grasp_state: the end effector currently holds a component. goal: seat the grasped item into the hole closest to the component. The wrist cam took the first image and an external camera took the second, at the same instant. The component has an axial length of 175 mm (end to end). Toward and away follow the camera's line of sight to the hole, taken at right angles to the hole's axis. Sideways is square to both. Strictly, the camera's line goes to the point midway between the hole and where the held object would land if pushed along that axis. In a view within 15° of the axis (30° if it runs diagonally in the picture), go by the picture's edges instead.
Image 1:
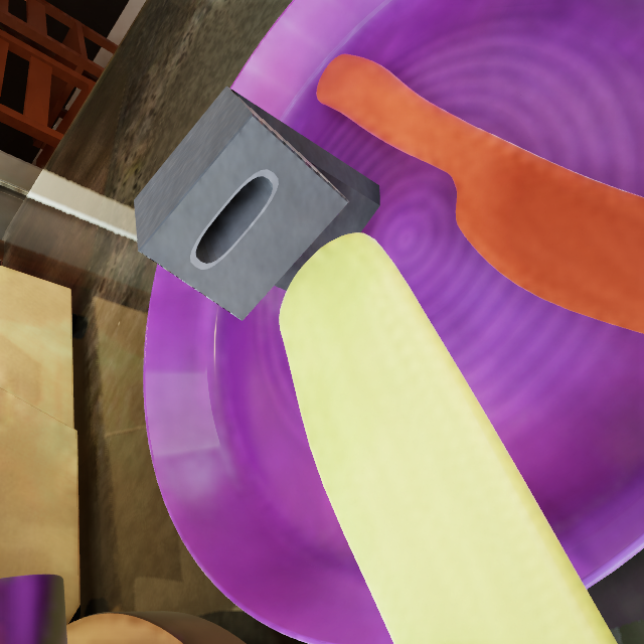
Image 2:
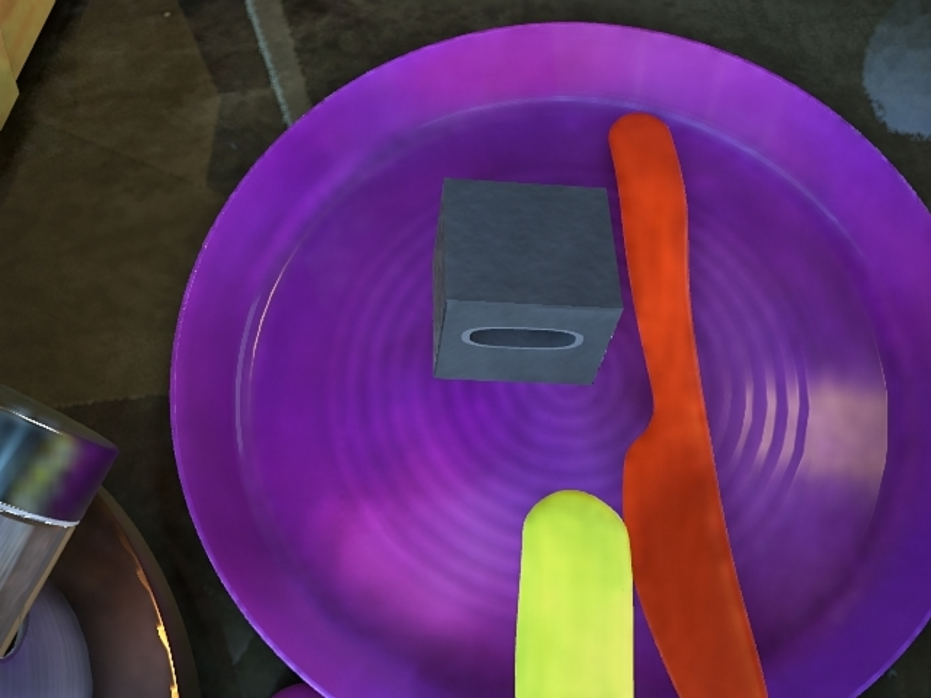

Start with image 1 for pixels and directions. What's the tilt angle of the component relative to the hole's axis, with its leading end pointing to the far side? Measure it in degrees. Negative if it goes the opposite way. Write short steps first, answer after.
If it were straight, the component would be seen about 28° from end-on
It's seen about 29° from end-on
Its tail end leans 29 - 28 = 1° to the far side, so its leading end points to the near side
Answer: -1
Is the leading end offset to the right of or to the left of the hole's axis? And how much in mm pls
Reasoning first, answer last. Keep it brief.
Leading end at [313, 262], hole at [233, 220]
Gap along the axis ≈ 31.5 mm
Pushed straight in, it lands at [270, 198]
Its miss has a component of 42.8 px right
Scale that way ≈ 5.13 px/mm
Offset = 42.8 / 5.13 = 8.3 mm
Answer: Right, 8.3 mm
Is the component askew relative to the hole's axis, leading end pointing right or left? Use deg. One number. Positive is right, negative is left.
+3
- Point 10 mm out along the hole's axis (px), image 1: [242, 239]
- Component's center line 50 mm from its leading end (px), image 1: [440, 515]
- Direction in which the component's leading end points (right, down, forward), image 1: [-0.23, -0.52, 0.83]
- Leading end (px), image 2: [573, 491]
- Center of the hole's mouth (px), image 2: [522, 338]
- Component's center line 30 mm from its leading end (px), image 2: [577, 656]
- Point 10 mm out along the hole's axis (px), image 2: [525, 381]
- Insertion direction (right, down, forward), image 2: [-0.02, -0.82, 0.57]
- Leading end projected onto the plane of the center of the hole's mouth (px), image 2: [559, 348]
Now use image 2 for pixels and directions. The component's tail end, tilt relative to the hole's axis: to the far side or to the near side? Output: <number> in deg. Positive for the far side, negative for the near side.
-1
